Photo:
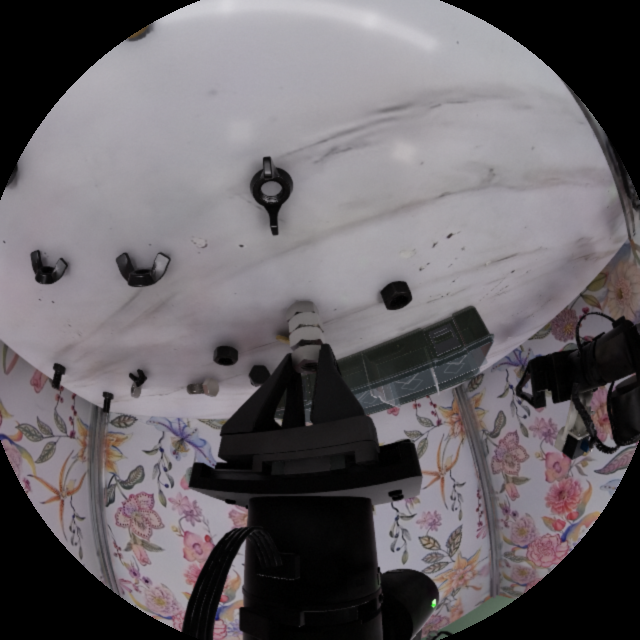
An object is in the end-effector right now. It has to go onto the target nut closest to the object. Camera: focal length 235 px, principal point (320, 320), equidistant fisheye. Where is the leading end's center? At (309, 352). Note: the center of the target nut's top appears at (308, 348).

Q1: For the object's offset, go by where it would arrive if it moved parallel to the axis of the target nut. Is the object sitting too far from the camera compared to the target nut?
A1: No
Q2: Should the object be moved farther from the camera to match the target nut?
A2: Yes
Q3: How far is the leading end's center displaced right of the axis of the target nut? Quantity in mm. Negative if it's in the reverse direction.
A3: -0.1
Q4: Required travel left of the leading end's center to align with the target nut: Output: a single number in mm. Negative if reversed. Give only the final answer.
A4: -0.1
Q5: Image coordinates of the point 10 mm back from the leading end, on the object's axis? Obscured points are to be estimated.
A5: (310, 365)
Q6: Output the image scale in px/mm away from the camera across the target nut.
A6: 0.6
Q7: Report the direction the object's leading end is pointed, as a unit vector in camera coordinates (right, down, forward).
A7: [-0.14, -0.82, 0.56]
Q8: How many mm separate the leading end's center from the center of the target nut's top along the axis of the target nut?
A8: 4.5 mm
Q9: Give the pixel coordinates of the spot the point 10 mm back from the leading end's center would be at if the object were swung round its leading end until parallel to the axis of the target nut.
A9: (311, 365)
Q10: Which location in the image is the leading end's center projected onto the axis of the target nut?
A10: (309, 353)
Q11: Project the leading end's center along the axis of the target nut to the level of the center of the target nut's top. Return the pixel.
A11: (308, 346)
